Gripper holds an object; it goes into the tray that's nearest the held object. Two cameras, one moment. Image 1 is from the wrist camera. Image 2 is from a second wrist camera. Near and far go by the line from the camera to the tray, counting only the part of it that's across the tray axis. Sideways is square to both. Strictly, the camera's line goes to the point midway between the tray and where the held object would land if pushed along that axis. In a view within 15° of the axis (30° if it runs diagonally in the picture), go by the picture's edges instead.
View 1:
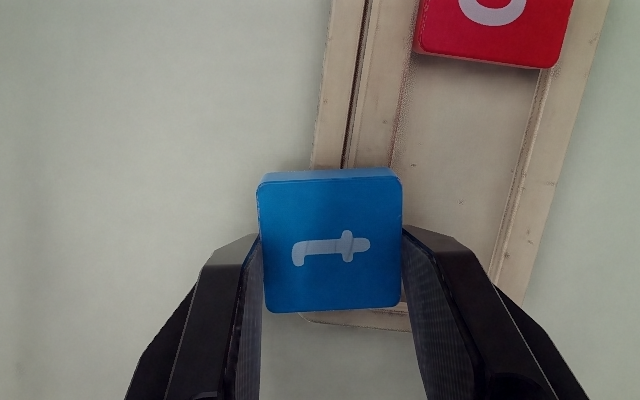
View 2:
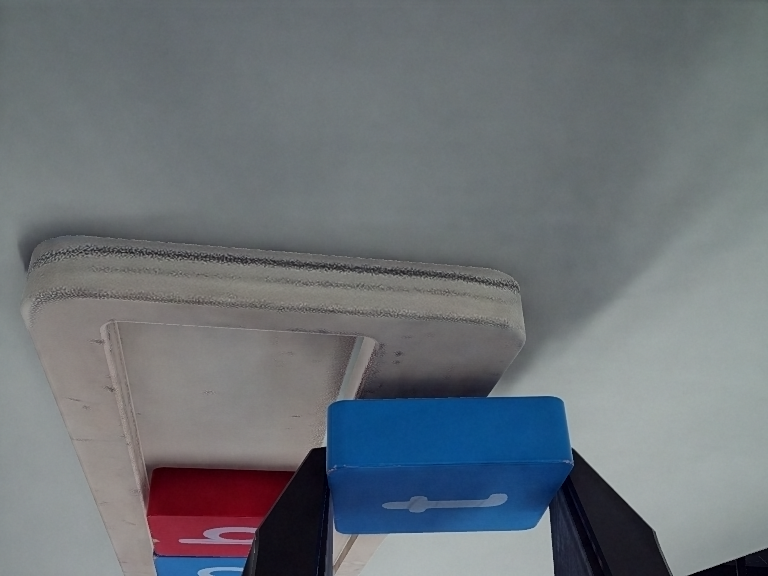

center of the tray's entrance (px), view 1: (452, 195)
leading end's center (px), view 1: (329, 233)
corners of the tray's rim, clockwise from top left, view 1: (412, 45), (553, 65), (485, 320), (365, 307)
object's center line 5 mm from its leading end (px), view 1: (330, 240)
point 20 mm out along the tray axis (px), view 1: (481, 221)
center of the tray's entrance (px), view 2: (236, 431)
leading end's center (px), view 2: (438, 441)
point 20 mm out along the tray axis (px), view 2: (227, 561)
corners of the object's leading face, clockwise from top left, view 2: (326, 398), (567, 394), (528, 474), (335, 478)
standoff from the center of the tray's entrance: 5 mm
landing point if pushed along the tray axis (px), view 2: (436, 410)
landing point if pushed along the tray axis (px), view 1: (328, 226)

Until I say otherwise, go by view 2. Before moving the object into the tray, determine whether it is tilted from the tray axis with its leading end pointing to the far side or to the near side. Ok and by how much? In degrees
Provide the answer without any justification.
0°

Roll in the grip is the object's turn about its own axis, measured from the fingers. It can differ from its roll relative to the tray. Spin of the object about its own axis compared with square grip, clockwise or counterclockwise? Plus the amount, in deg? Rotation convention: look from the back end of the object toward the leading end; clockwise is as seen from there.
counterclockwise, 1°

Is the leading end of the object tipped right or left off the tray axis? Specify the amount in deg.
0°

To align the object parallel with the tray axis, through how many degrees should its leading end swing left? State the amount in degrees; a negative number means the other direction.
0

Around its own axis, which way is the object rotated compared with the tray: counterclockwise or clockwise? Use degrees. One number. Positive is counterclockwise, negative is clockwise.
10

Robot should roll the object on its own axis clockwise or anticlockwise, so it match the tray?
clockwise

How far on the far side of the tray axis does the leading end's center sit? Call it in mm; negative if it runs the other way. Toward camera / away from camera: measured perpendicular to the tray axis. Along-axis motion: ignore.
-8

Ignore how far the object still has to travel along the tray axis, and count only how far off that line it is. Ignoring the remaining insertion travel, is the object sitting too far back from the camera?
No.
